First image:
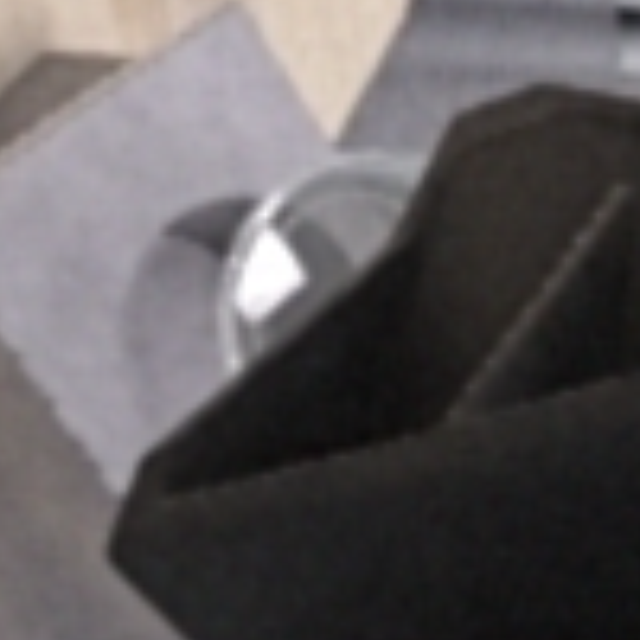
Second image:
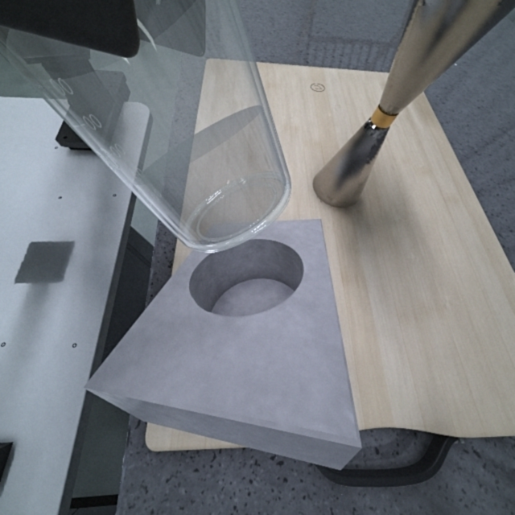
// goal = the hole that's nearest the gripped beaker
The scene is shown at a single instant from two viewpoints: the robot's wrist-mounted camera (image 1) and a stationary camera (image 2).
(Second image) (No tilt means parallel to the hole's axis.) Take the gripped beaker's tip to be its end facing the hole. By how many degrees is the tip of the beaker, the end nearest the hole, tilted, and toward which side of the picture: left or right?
17° to the right
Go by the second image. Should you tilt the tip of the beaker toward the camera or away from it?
toward
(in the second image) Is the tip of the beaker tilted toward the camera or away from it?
away
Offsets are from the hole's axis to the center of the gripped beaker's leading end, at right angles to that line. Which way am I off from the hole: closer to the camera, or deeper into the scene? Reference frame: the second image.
Deeper into the scene.
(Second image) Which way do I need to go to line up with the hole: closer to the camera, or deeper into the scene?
Closer to the camera.
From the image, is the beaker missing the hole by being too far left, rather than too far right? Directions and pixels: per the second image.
No
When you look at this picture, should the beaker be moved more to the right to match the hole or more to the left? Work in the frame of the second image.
left
